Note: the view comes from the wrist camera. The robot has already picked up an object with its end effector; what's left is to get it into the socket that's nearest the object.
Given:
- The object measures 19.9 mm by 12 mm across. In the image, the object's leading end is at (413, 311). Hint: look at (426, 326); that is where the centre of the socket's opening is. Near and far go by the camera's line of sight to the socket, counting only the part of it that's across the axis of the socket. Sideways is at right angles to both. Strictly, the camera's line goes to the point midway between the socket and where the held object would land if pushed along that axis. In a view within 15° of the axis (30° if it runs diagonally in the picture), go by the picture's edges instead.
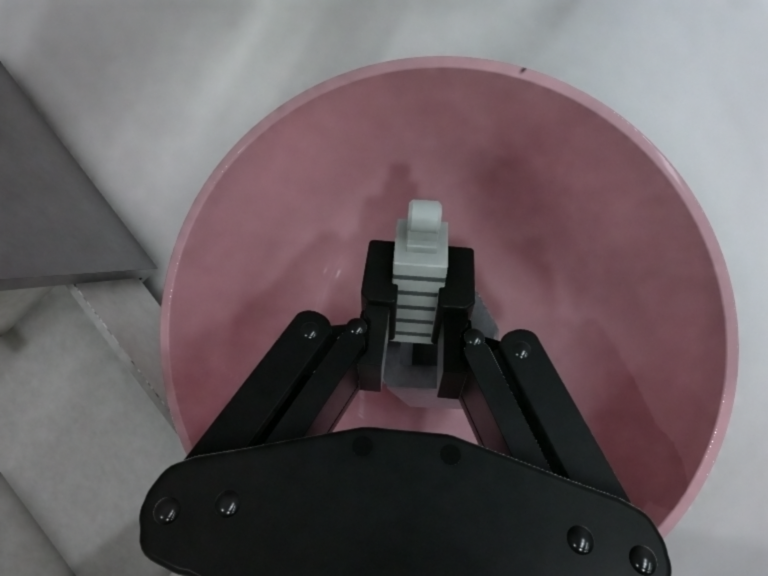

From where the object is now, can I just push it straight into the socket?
No. Swing the object's rear end 17.3° left and 13.5° toward the camera, pivoting on its leading end. Shift the object 1.3 mm right and 3.9 mm toward the camera. Then guide it straight in.

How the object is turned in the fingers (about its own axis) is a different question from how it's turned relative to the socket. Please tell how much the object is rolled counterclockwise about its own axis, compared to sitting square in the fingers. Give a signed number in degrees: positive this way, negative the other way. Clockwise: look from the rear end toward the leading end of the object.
1.0

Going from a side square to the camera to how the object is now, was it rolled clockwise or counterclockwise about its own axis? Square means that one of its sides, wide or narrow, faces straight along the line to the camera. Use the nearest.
counterclockwise

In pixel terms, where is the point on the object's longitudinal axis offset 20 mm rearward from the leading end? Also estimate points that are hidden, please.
(419, 263)

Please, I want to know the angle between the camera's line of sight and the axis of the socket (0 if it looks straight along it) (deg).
15.6

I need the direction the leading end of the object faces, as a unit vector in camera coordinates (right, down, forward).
[-0.02, 0.61, 0.80]

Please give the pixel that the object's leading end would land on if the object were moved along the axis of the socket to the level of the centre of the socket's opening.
(416, 316)
